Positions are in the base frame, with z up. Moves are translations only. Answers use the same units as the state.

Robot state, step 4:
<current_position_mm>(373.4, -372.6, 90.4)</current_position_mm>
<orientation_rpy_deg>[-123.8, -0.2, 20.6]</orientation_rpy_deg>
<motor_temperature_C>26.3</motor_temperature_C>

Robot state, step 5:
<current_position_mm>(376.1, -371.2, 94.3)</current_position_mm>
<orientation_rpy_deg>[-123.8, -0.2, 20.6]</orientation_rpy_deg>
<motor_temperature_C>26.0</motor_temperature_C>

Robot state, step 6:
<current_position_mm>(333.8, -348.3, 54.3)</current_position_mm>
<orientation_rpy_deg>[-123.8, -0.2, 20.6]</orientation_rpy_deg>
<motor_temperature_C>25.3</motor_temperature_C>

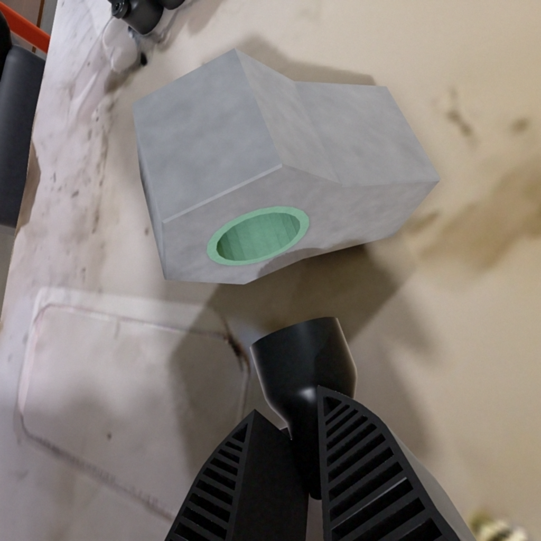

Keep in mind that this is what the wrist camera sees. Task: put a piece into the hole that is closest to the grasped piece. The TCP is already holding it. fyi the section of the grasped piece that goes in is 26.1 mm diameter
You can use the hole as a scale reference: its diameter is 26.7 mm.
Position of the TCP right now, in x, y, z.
(333.8, -348.3, 54.3)
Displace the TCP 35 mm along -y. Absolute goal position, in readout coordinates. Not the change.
(333.8, -383.3, 54.3)
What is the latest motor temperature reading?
25.3 C
